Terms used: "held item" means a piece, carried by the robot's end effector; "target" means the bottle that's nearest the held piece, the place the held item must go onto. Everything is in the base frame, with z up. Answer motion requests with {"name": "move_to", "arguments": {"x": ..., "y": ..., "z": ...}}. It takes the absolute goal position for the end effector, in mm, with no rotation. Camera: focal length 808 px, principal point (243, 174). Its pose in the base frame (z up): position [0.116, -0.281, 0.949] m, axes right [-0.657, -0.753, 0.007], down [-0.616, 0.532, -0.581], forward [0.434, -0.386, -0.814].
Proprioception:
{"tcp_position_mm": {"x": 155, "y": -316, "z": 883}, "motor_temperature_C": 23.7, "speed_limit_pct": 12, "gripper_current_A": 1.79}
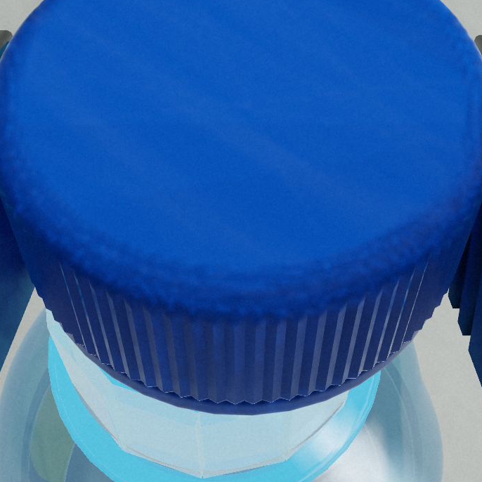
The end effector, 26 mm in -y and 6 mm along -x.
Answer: {"name": "move_to", "arguments": {"x": 149, "y": -342, "z": 883}}
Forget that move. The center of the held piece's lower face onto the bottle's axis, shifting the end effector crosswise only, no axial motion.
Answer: {"name": "move_to", "arguments": {"x": 156, "y": -313, "z": 883}}
